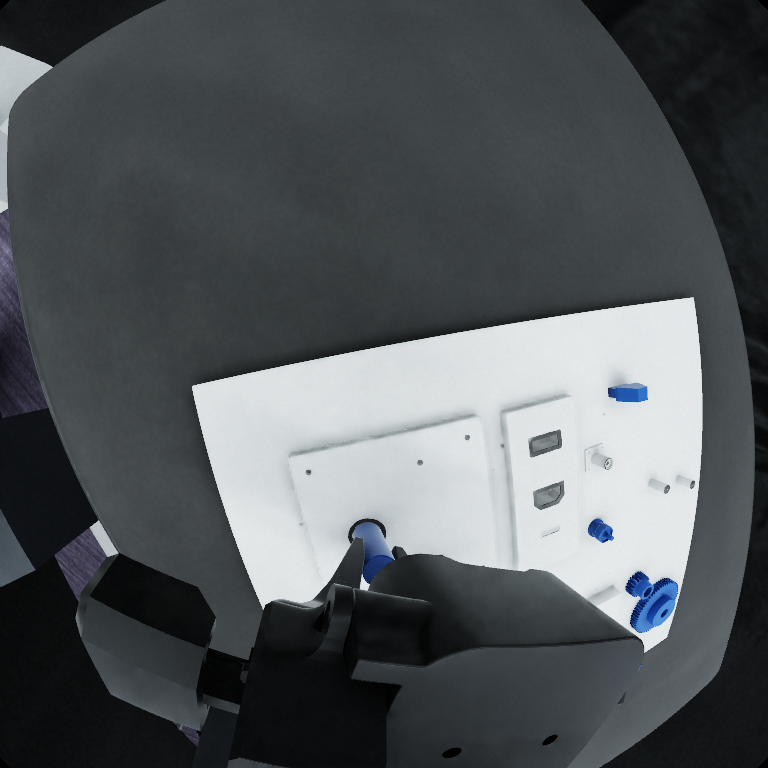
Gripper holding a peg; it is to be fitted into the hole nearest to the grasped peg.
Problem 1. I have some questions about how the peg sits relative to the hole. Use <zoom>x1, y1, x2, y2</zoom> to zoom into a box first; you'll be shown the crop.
<zoom>280, 490, 420, 630</zoom>
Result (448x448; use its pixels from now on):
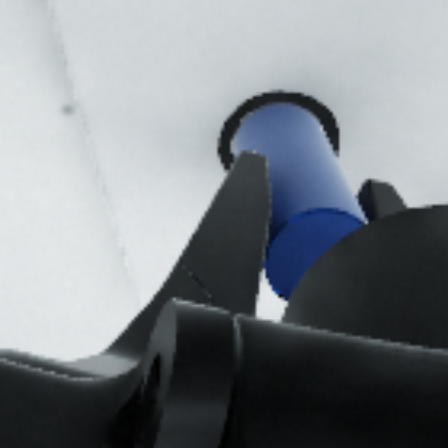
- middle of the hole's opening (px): (279, 144)
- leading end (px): (279, 144)
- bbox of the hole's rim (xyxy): [231, 103, 326, 184]
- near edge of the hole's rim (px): (271, 103)
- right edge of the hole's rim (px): (326, 136)
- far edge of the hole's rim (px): (286, 184)
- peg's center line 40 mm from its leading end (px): (311, 232)
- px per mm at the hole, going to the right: 5.5
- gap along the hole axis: 4.0 mm
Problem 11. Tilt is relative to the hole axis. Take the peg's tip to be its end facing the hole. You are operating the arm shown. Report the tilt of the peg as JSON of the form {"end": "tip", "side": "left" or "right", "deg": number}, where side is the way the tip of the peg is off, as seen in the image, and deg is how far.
{"end": "tip", "side": "left", "deg": 3.2}
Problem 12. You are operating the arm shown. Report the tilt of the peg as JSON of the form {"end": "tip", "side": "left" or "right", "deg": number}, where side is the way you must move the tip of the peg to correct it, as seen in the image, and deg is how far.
{"end": "tip", "side": "right", "deg": 3.2}
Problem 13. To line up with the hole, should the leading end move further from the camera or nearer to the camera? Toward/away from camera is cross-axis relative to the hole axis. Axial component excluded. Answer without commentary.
further
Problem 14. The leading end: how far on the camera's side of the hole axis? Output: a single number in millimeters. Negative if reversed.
2.3
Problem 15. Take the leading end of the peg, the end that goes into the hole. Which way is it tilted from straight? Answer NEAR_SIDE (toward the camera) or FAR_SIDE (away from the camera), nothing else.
FAR_SIDE
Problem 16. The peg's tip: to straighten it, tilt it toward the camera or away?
Toward, by 8.1°.
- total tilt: 8.7°
